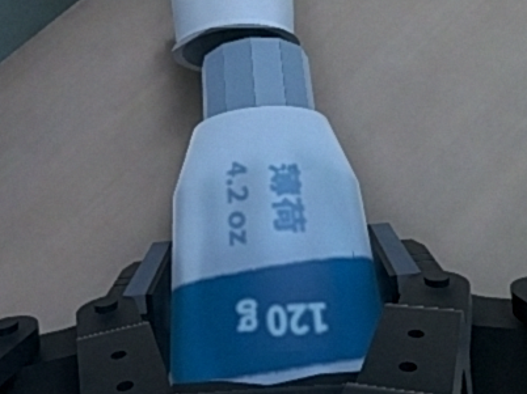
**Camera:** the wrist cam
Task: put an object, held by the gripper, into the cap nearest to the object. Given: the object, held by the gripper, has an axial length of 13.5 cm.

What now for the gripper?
Tilt the object's tail end 6° away from the camera, pivoting on its leading end. Move the object 5.4 mm left and 0.7 mm away from the camera. Then slide it straight in.

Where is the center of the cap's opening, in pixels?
(236, 51)

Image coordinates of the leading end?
(254, 63)

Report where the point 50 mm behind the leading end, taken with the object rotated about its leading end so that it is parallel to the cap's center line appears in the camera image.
(269, 232)

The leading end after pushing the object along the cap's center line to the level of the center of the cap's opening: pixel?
(253, 48)

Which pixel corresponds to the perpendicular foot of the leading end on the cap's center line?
(237, 65)

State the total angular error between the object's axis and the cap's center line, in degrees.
6°
